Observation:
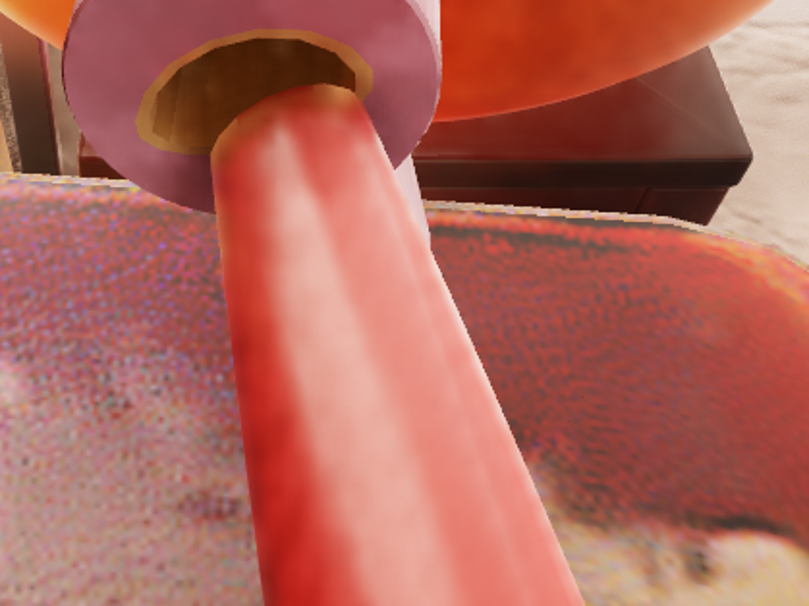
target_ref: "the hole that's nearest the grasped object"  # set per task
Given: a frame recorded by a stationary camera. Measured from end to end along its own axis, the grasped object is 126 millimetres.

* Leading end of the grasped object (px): [281, 122]
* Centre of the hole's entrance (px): [245, 95]
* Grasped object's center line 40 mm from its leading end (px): [363, 440]
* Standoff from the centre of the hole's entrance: 1.9 mm
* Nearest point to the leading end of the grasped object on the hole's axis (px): [243, 110]
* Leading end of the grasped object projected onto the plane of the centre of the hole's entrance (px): [282, 107]
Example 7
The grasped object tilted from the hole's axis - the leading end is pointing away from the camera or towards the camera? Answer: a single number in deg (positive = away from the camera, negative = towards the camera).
16
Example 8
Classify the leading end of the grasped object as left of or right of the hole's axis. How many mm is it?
Right, 3.5 mm
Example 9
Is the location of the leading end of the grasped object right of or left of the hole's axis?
Right
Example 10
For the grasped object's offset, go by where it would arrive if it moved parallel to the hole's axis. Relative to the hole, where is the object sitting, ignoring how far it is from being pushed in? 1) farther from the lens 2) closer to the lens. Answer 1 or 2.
1
